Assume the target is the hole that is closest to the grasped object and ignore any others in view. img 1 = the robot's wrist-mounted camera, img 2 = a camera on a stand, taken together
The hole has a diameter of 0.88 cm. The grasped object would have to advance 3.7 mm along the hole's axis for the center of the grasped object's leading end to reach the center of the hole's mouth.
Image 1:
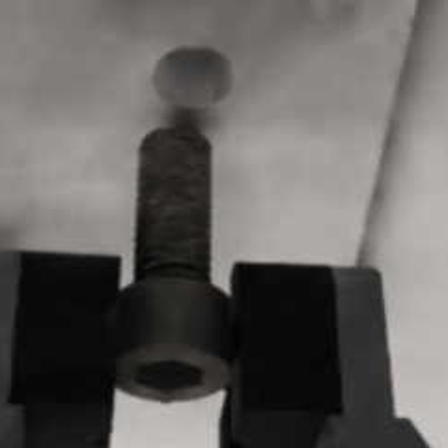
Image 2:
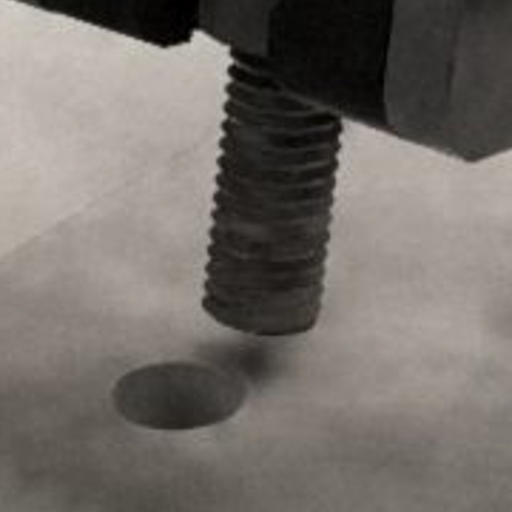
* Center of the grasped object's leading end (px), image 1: (175, 146)
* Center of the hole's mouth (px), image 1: (194, 78)
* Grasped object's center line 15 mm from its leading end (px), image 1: (172, 261)
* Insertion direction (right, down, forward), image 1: [-0.05, -0.70, 0.71]
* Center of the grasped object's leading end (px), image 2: (260, 314)
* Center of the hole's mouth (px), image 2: (177, 394)
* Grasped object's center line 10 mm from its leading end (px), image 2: (275, 178)
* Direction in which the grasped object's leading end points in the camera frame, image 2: [-0.07, 0.92, 0.38]
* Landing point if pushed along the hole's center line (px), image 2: (260, 360)
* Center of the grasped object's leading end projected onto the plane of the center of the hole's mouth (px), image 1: (175, 123)

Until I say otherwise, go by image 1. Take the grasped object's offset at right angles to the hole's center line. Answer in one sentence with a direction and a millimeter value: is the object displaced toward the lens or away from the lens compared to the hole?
It is displaced 6.9 mm away from the lens.

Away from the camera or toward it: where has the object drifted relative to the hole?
Away from it

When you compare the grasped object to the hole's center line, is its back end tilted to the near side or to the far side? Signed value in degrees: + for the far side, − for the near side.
10

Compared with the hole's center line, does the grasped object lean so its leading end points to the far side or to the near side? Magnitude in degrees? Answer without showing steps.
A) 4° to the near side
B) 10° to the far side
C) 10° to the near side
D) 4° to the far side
C

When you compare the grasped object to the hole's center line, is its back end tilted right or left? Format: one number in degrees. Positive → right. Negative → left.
-1

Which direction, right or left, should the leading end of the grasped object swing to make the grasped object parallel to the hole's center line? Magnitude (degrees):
1° left

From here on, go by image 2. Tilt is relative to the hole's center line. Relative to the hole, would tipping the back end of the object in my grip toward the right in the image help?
No

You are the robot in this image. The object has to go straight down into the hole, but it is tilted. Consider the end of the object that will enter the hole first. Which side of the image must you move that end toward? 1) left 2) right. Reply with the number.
2

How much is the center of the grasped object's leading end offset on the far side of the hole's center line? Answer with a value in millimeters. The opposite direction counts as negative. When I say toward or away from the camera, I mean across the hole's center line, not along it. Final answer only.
4.4

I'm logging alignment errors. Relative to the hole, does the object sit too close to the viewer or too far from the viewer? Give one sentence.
It sits too far from the viewer.
